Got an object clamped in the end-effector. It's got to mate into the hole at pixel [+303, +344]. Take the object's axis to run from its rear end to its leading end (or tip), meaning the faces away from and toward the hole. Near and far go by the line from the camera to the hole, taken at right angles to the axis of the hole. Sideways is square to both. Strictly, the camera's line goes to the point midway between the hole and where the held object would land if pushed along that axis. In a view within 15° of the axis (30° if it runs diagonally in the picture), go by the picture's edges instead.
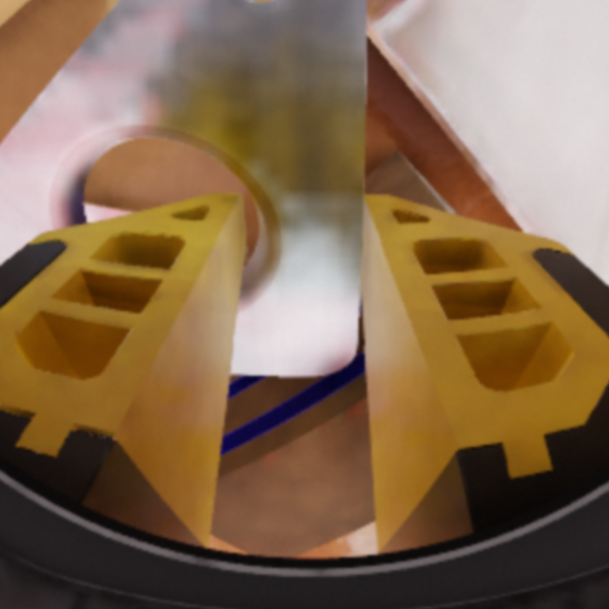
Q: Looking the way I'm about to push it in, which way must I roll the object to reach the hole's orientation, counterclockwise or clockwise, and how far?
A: Counterclockwise, 7.8°.

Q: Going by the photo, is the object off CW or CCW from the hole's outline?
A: It's off 7.8° CW.

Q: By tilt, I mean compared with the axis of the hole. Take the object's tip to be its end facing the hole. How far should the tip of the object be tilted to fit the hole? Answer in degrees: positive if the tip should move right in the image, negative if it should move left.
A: -5.7°

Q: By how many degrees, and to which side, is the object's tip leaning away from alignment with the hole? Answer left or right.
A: 5.7 degrees, right

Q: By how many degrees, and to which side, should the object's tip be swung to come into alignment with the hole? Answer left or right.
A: 5.7 degrees, left

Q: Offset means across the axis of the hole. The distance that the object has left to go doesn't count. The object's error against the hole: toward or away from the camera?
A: Toward

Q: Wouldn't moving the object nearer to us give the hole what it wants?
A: No

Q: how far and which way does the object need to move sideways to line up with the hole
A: 1.9 mm left

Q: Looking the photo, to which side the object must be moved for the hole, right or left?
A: Left

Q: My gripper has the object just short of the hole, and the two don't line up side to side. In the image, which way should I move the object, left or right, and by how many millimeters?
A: Left, 1.9 mm
